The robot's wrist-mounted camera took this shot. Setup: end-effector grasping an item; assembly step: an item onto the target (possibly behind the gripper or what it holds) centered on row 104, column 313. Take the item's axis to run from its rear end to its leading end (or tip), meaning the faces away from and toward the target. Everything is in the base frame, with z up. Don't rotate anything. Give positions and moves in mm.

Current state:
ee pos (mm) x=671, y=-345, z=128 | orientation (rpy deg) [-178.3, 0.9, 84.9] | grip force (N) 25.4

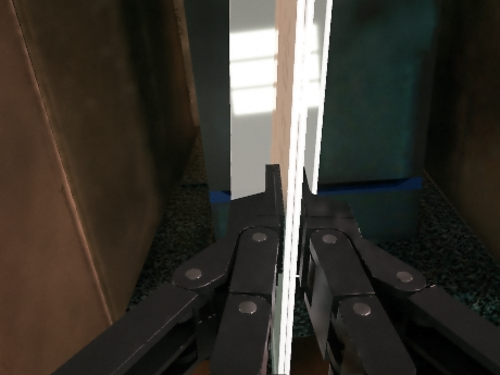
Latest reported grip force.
25.4 N

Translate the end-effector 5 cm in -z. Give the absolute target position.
x=671, y=-345, z=78
